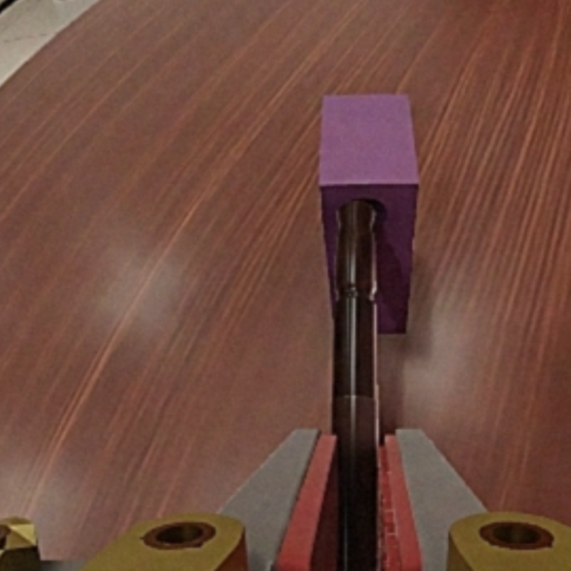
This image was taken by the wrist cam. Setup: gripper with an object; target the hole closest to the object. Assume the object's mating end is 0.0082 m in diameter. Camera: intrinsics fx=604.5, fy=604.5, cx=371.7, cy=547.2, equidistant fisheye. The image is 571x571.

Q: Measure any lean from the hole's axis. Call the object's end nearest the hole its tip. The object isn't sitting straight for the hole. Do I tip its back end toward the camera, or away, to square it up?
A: Toward
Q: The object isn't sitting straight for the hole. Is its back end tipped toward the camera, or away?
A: Away
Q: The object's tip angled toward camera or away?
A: toward
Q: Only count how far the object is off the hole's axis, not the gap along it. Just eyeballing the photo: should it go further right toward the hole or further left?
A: It should go further right.
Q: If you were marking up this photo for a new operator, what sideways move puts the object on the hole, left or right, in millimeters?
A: Right, 1.9 mm
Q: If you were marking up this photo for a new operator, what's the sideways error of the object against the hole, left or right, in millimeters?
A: Left, 1.9 mm
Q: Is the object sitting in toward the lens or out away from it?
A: in
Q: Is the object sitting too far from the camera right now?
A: No
